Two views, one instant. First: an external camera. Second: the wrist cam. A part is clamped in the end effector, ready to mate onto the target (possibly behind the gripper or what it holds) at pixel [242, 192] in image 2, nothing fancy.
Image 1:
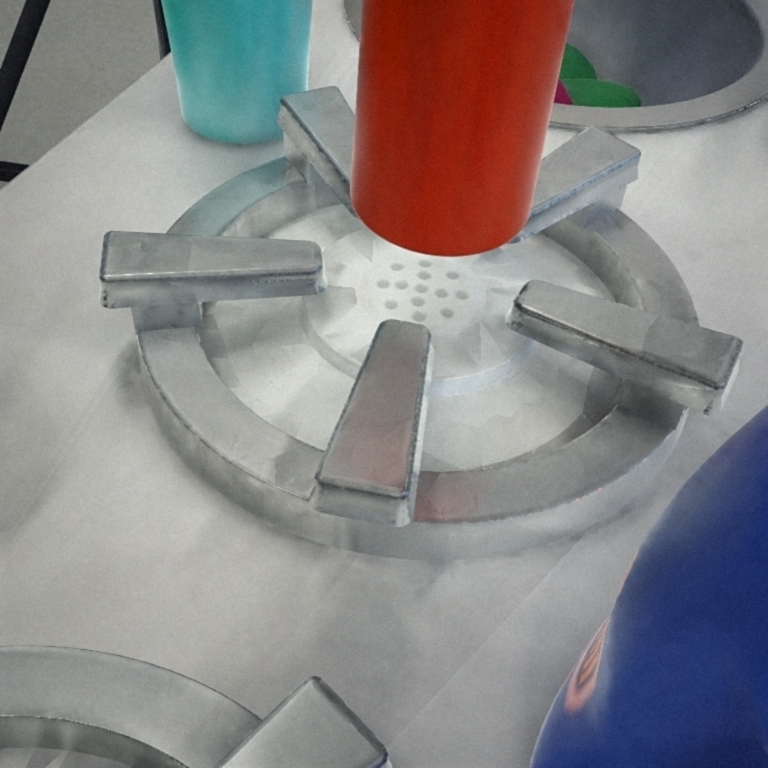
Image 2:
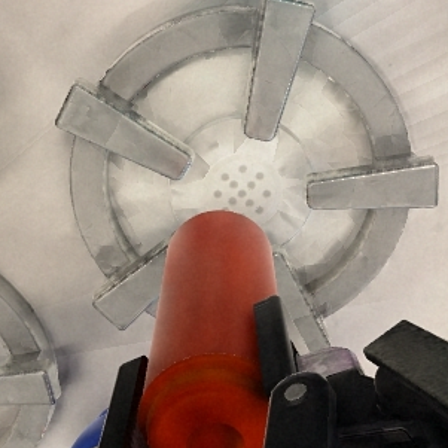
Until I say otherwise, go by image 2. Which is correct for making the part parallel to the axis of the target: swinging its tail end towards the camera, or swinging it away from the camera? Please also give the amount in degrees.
Towards, 2 degrees

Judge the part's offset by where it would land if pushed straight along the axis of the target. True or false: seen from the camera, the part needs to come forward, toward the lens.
True

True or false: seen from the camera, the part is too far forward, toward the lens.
False

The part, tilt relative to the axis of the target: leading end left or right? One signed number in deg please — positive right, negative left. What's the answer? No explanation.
0

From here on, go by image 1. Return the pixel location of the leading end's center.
[439, 201]

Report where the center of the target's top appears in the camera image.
[420, 286]

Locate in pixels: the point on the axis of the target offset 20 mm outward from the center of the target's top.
[427, 216]

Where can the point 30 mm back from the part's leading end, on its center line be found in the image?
[459, 60]

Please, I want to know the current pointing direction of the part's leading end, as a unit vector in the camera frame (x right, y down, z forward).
[-0.07, 0.68, 0.73]

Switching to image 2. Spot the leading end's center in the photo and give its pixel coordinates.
[219, 257]

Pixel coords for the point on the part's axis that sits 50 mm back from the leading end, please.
[218, 337]

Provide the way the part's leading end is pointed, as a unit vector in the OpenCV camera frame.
[-0.03, -0.42, 0.91]

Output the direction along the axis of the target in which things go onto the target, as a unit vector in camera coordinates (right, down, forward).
[-0.02, -0.39, 0.92]

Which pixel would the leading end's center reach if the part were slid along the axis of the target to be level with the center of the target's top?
[220, 222]

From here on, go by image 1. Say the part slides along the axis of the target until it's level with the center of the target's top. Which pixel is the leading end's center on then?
[425, 329]

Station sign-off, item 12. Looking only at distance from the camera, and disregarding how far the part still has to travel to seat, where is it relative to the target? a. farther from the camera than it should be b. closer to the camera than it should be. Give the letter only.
b

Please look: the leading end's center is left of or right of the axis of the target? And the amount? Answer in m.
Right, 0.0021 m

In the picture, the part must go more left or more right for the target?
More left
